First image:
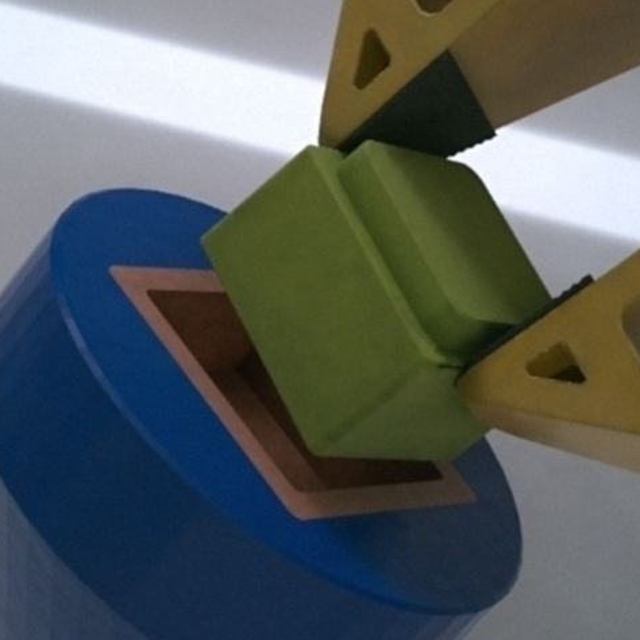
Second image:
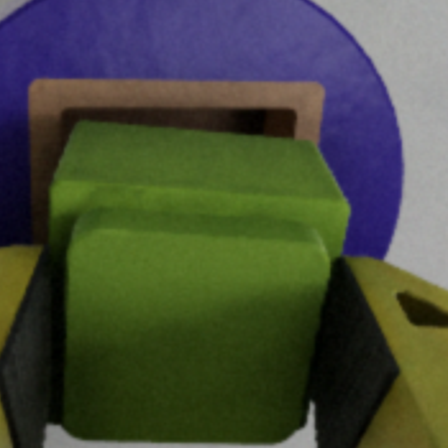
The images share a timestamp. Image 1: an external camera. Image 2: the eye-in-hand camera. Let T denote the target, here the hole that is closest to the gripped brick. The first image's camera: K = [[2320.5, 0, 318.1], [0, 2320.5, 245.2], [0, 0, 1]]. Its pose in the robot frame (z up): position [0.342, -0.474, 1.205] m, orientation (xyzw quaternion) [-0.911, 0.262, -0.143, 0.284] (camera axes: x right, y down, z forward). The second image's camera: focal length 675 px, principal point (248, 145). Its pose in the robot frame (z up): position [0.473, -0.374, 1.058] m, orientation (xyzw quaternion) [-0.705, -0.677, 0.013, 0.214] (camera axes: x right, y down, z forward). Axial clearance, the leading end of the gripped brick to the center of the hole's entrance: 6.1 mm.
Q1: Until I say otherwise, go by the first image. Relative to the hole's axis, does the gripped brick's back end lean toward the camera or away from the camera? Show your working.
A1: If it were straight, the gripped brick would be seen about 66° from end-on
It's seen about 64° from end-on
Its back end leans 66 - 64 = 2° toward the camera, so its leading end points away from the camera
=> Toward
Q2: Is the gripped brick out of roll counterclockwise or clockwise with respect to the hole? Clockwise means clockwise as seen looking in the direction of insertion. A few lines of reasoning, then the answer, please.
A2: Across its leading end, its midline runs from (272, 249) to (385, 459)
Matched to the hole, that would run from (269, 249) to (388, 459)
So it's rolled about 3° clockwise
=> Clockwise
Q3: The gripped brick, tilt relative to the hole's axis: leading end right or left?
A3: Left
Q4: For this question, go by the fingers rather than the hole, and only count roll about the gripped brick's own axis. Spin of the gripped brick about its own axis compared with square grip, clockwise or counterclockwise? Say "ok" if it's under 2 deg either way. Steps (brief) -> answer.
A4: Across its leading end, its midline runs from (272, 249) to (385, 459)
Square in the fingers, that would run from (270, 249) to (387, 459)
So it's rolled about 1° clockwise
=> ok
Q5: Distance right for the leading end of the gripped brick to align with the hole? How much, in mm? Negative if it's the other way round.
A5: 0.0
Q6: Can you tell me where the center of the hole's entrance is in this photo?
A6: (297, 386)
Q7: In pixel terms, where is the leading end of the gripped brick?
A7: (327, 352)
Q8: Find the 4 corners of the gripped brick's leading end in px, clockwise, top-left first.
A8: (196, 237), (342, 260), (453, 462), (311, 457)
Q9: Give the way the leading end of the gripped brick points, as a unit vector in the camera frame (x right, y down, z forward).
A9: [-0.70, 0.59, 0.41]
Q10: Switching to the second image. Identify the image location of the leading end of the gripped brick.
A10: (187, 236)
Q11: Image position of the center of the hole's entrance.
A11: (179, 216)
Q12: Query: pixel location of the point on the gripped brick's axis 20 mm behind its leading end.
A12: (190, 323)
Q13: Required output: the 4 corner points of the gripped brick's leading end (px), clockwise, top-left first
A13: (74, 118), (317, 140), (282, 336), (65, 326)
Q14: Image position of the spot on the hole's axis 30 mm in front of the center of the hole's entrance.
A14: (227, 336)
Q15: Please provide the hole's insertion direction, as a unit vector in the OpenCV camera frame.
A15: [-0.26, -0.33, 0.91]
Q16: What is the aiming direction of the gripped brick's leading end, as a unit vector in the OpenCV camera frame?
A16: [-0.10, -0.36, 0.93]
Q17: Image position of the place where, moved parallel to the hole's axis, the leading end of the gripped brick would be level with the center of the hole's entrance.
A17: (179, 217)
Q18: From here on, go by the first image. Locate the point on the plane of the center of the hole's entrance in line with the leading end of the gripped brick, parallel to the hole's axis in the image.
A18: (298, 386)
